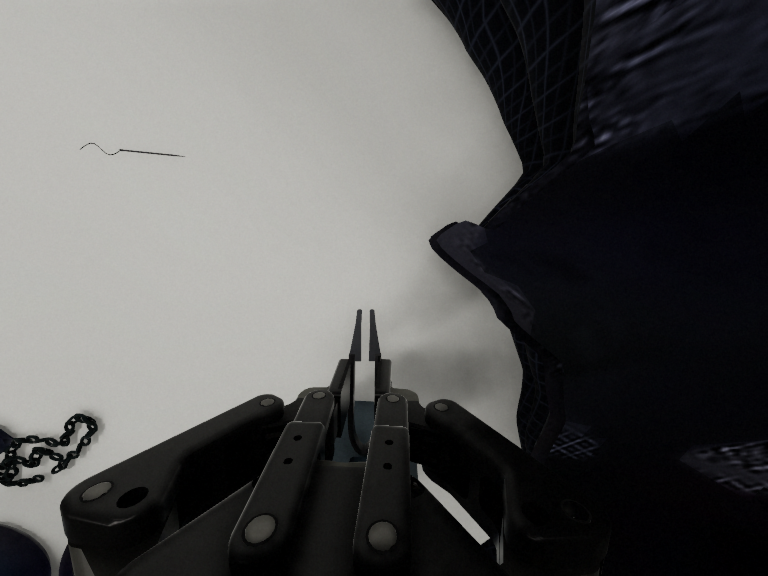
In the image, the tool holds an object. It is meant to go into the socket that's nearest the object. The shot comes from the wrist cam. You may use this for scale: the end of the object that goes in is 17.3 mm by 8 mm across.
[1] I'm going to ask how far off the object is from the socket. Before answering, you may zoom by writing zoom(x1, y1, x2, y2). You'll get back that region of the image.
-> zoom(280, 320, 450, 490)
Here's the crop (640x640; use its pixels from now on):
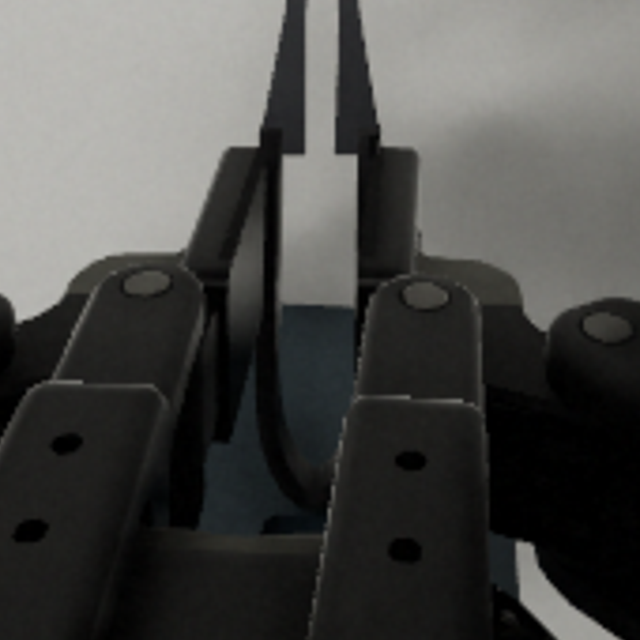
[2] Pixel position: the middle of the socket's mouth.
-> [337, 557]
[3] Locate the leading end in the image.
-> [314, 497]
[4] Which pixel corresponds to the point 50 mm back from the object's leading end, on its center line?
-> [320, 149]
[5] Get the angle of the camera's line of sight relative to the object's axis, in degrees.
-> 60°
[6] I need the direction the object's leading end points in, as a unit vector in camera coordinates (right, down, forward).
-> [-0.02, 1.00, 0.01]
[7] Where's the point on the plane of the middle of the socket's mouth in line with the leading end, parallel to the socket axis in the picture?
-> [314, 513]
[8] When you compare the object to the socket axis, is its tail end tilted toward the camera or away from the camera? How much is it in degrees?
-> Away, 14°
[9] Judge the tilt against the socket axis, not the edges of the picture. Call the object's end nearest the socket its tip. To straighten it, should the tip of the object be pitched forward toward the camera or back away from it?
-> The tip should be pitched back away from the camera.
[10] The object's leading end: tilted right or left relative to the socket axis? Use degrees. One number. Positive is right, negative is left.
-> 0
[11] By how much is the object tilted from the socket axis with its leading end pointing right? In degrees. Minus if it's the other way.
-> 0
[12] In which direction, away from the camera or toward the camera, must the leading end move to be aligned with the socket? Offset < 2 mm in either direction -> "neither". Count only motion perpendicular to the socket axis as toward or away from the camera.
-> Toward
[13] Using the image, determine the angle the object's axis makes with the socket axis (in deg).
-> 14°
